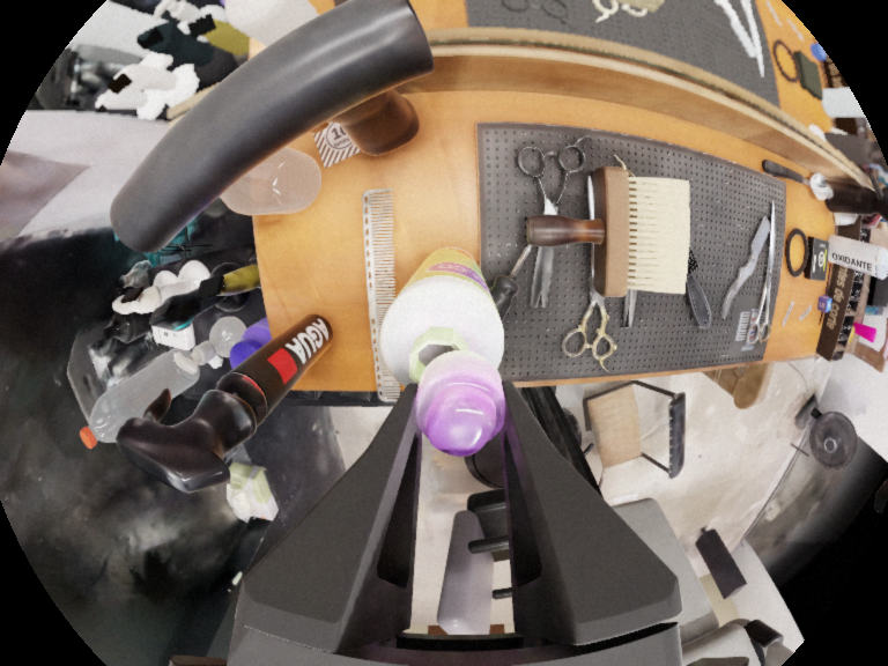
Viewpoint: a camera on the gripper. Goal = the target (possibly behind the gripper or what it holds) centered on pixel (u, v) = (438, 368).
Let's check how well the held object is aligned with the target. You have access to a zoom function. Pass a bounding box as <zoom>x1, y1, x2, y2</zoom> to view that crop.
<zoom>350, 250, 550, 450</zoom>
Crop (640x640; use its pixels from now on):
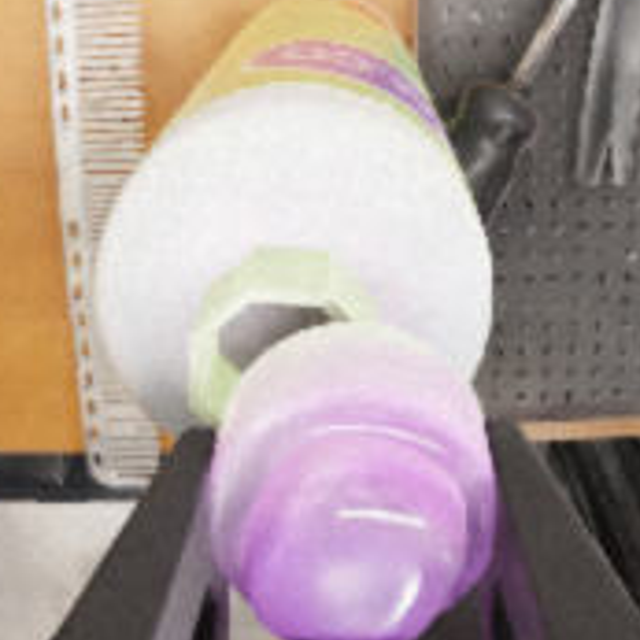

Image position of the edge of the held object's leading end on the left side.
(223, 429)

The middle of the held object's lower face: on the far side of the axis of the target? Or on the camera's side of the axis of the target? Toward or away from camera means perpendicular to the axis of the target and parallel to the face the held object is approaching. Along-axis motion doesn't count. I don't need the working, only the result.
far side

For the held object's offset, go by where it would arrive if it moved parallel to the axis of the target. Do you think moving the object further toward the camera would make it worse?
No

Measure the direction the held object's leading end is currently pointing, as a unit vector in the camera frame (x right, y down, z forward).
[0.06, -0.33, 0.94]

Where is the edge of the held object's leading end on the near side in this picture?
(362, 317)

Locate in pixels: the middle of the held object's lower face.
(353, 438)

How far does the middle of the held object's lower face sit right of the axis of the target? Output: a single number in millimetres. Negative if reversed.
8.0

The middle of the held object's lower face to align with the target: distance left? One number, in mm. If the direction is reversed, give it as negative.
8.0

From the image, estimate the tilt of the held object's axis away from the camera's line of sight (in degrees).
28.9°

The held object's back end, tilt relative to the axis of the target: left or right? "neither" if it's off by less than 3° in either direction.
neither

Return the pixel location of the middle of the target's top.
(282, 379)

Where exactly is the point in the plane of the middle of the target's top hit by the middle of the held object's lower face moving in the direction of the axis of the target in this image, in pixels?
(353, 406)
